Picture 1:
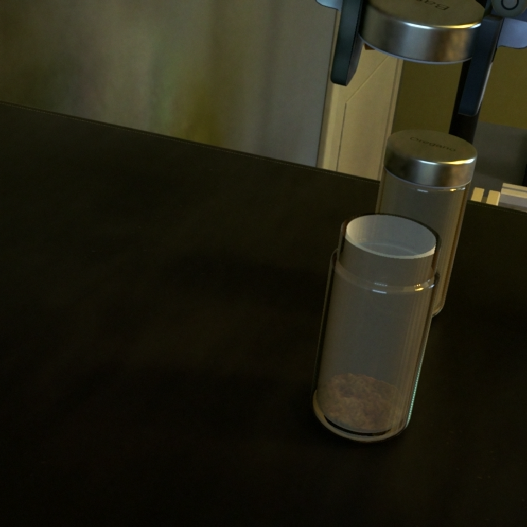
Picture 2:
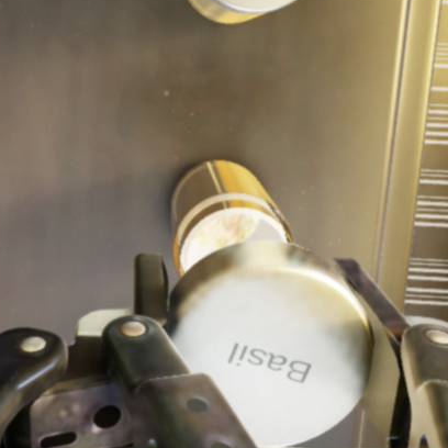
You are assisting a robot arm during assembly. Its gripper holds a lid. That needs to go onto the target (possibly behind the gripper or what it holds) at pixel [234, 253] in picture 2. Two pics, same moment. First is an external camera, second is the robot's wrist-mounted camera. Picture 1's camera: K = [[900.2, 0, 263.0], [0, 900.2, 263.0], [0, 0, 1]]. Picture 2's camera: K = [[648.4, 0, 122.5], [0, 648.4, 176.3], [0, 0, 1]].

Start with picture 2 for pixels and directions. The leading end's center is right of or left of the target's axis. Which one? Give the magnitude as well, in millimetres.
Left, 0.6 mm
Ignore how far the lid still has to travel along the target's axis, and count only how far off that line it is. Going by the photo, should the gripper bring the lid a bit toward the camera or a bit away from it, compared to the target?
A bit away from the camera, 10.0 mm.
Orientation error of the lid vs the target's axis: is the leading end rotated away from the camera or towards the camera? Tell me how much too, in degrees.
Towards, 7°
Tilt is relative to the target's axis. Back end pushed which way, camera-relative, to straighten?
Toward the camera.
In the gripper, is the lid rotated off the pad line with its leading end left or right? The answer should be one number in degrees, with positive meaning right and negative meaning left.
+1
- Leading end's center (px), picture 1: (417,39)
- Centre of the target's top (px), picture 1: (386,261)
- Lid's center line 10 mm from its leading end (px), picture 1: (423,12)
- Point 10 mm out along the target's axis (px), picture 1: (390,239)
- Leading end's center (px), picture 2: (257,328)
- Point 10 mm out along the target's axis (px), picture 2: (237,261)
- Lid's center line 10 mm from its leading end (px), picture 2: (265,352)
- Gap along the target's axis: 86.2 mm
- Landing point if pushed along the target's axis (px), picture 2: (223,228)
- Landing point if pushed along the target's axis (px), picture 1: (380,249)
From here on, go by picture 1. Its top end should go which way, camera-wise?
Away from the camera.
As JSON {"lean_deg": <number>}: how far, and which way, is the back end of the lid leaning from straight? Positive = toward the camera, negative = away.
{"lean_deg": 6}
